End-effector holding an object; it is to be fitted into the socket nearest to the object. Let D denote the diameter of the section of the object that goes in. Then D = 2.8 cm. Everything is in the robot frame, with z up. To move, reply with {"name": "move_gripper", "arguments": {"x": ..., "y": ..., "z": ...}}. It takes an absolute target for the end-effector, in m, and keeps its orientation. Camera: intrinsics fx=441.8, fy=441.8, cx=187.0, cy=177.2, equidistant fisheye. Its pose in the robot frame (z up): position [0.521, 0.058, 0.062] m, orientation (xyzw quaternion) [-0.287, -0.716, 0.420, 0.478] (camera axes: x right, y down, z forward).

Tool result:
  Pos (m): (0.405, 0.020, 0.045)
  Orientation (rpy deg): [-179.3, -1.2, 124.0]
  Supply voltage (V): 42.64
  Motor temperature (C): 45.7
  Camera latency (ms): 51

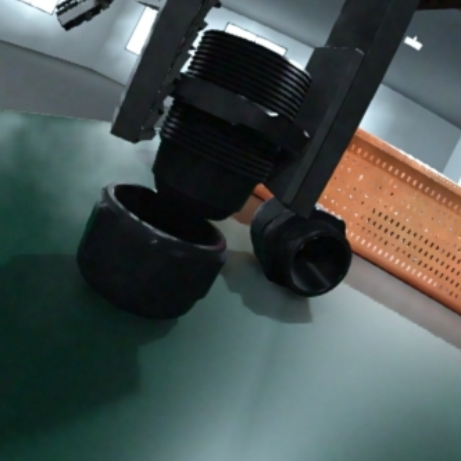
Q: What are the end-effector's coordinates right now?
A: (0.405, 0.020, 0.045)

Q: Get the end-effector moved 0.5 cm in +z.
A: {"name": "move_gripper", "arguments": {"x": 0.405, "y": 0.020, "z": 0.050}}

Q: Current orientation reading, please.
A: [-179.3, -1.2, 124.0]
